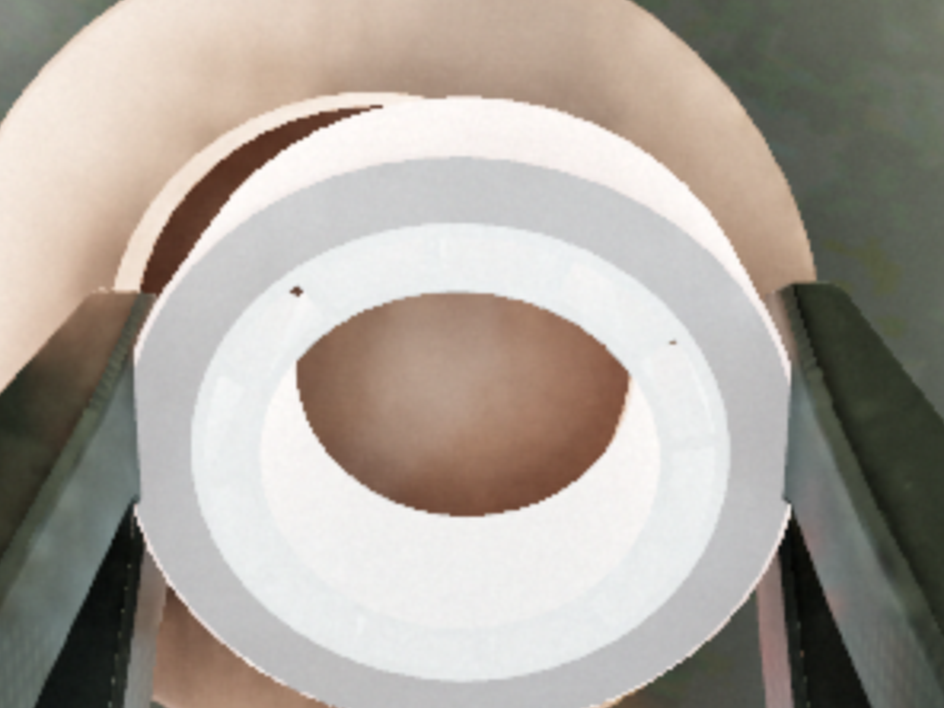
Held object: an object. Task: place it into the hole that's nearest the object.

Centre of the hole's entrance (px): (373, 351)
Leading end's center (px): (464, 373)
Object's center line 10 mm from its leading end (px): (461, 425)
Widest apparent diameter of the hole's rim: 539 px
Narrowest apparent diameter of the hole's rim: 509 px
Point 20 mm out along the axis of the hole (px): (355, 368)
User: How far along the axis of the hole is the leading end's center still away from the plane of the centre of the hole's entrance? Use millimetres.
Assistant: Can't tell exactly when looking along the axis: probably 12 to 26 mm. A side view would help.
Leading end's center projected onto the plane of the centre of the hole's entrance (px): (465, 360)
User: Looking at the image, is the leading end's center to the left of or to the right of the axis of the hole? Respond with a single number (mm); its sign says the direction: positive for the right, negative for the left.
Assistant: 8
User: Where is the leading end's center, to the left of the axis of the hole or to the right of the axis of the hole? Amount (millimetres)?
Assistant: 8 mm right
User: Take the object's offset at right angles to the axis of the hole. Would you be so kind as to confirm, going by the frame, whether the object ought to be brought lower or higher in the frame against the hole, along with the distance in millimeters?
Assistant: Higher, 1 mm
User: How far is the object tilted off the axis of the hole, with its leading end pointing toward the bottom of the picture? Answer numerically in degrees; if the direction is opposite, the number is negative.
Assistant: -18
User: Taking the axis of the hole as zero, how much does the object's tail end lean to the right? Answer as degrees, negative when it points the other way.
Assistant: -1
